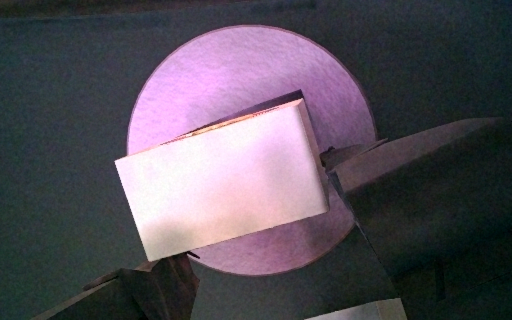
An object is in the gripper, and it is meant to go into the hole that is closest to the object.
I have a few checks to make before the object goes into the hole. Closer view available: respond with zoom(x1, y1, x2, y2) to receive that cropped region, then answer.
zoom(150, 30, 420, 300)
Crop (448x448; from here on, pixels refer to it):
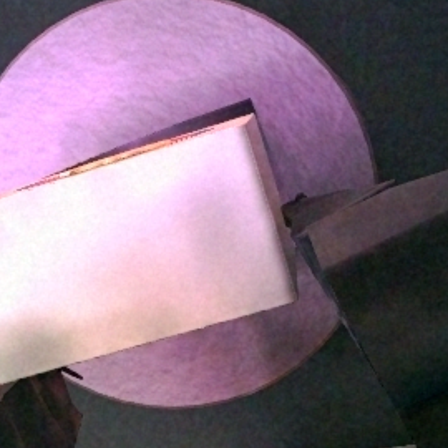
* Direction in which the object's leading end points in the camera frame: [0.11, -0.14, 0.98]
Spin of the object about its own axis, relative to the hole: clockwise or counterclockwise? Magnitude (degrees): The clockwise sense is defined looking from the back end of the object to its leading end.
Clockwise, 4 degrees
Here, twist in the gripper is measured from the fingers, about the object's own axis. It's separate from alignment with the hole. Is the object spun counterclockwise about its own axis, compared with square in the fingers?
No
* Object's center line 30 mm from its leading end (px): (125, 248)
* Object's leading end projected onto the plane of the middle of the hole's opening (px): (171, 200)
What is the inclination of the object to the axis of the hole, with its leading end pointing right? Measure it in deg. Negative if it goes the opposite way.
0
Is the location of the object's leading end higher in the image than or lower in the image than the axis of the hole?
Higher
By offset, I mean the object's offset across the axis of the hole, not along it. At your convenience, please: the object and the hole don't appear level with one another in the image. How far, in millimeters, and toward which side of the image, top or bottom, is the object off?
Toward the top, 1.2 mm
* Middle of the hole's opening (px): (164, 206)
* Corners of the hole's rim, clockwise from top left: (31, 180), (249, 95), (301, 233), (84, 312)
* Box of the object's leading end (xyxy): [22, 112, 294, 312]
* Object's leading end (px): (156, 215)
